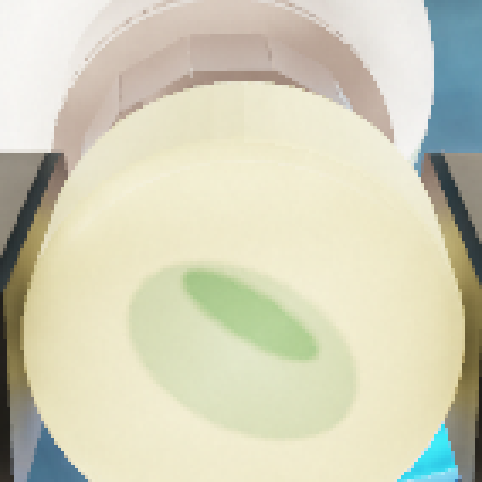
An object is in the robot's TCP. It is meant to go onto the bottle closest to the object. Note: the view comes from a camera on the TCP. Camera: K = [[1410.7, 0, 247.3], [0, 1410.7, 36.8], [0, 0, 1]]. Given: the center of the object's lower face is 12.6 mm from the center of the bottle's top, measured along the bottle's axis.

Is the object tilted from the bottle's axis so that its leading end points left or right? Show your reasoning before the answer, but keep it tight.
Leading end at (243, 263)
10 mm back along its center line: (243, 310)
If it were straight, that would be at (251, 309)
The difference has a component of 7.8 px left
At about 10.51 px/mm, that's 7.8 / 10.51 = 0.7 mm
Its rear end leans asin(0.7 / 10) = 4° that way, so its leading end points right
Final answer: Right
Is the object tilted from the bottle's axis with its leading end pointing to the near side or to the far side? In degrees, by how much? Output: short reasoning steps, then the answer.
Leading end at (243, 263)
10 mm back along its center line: (243, 310)
If it were straight, that would be at (251, 309)
The difference has a component of 0.1 px to the far side
At about 9.49 px/mm, that's 0.1 / 9.49 = 0.0 mm
Its rear end leans asin(0.0 / 10) = 0° that way
Final answer: 0°
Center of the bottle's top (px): (233, 215)
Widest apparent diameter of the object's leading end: 393 px
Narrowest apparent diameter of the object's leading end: 356 px
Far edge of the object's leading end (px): (271, 433)
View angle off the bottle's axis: 24°
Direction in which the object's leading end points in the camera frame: [0.00, -0.29, 0.96]
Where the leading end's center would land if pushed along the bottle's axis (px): (235, 214)
